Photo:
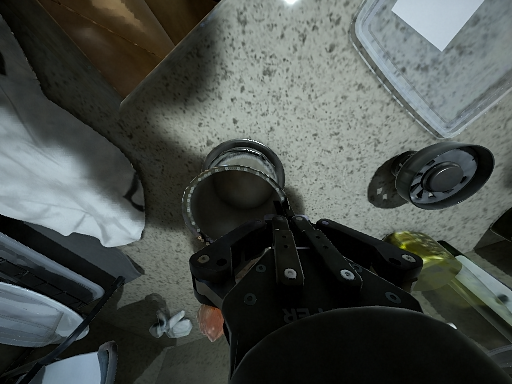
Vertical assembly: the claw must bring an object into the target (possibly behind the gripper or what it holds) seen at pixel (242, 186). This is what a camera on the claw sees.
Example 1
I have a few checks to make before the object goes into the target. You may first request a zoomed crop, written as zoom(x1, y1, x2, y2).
zoom(160, 100, 310, 250)
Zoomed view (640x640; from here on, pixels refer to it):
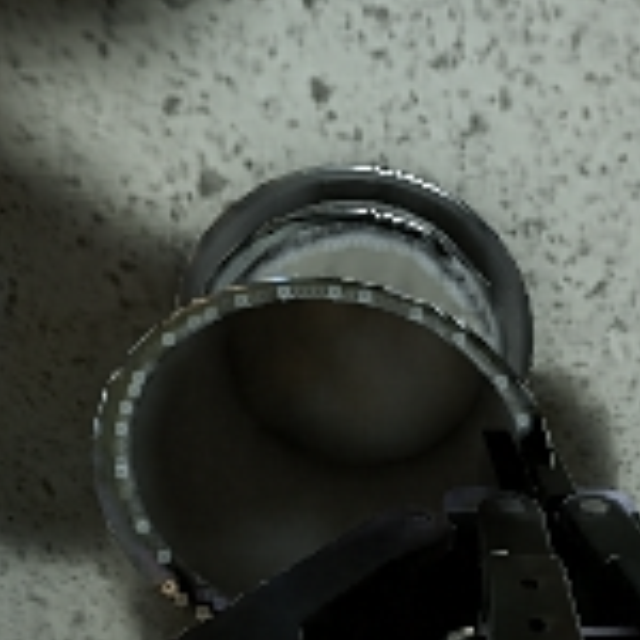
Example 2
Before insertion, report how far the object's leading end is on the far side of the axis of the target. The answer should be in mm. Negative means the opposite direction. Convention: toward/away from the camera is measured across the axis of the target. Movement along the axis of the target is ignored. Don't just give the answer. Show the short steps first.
Leading end at (356,355), target at (350,369)
Gap along the axis ≈ 6.3 mm
Pushed straight in, it lands at (357,347)
Its miss has a component of 23.3 px closer to the camera
Scale that way ≈ 2.61 px/mm
Offset = 23.3 / 2.61 = 8.9 mm
So: -8.9
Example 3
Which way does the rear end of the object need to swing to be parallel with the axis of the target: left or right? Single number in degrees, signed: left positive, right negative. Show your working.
Leading end at (356,355)
50 mm back along its center line: (339,430)
If it were straight, that would be at (342,433)
The difference has a component of 3.8 px left
At about 3.74 px/mm, that's 3.8 / 3.74 = 1.0 mm
Its rear end leans asin(1.0 / 50) = 1° that way, so its leading end points right
So: -1
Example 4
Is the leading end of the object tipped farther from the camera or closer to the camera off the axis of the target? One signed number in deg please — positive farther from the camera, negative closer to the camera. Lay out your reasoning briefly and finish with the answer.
If it were straight, the object would be seen about 25° from end-on
It's seen about 25° from end-on
Its rear end leans 25 - 25 = 0°
So: 0
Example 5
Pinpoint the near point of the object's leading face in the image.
(380,226)
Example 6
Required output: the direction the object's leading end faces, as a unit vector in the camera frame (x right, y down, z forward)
[0.02, -0.46, 0.89]
